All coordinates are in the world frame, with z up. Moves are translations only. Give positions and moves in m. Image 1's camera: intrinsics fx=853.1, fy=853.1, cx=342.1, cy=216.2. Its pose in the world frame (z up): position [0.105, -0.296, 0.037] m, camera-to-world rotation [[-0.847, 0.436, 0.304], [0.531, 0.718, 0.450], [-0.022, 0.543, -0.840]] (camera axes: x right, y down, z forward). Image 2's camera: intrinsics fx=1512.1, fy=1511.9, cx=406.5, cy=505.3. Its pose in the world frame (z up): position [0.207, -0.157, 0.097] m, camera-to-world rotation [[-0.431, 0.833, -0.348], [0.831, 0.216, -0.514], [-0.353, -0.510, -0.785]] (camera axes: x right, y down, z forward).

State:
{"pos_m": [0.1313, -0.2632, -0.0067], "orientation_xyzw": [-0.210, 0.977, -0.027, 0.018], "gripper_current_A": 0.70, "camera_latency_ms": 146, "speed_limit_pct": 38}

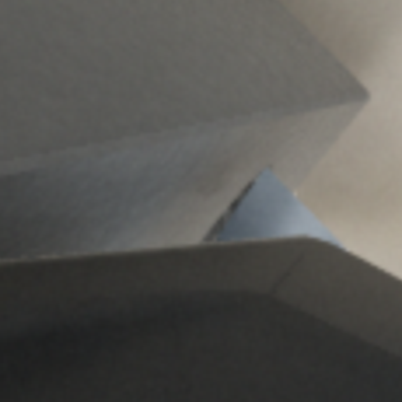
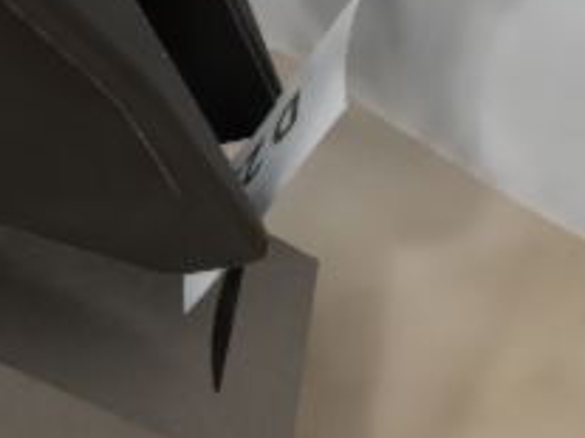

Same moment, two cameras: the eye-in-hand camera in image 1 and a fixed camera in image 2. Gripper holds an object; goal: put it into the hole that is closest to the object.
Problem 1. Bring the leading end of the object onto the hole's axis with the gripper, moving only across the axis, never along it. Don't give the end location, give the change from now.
[0.0028, 0.0051, -0.0060]
